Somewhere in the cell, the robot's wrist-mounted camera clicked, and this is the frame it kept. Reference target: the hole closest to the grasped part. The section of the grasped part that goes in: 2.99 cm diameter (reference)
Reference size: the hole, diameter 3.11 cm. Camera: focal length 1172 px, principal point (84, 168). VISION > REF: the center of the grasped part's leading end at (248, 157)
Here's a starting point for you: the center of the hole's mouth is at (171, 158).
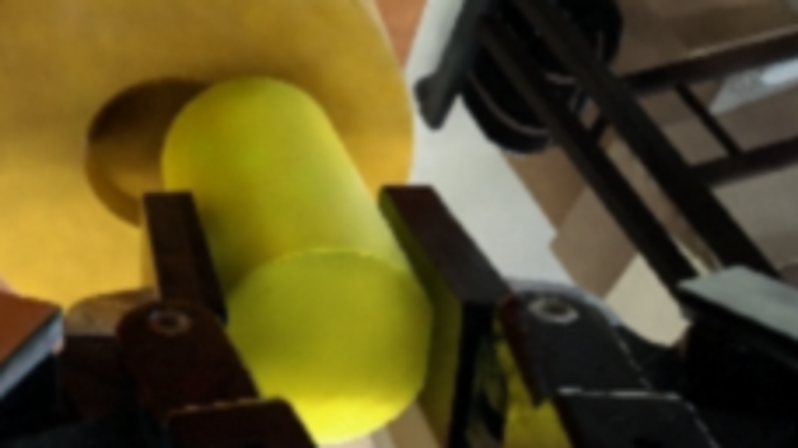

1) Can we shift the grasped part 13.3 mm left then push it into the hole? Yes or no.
No. Swing the grasped part's back end 5 deg left and 4 deg away from the camera, pivoting on its leading end. Then make that move, and push it straight in.
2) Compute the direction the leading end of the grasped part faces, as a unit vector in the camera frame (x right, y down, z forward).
[-0.02, -0.43, 0.90]
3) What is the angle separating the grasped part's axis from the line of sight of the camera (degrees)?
27 deg
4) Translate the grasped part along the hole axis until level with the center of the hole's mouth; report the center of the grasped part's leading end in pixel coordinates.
(247, 152)
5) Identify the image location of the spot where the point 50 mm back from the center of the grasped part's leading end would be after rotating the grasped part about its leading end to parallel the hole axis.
(268, 336)
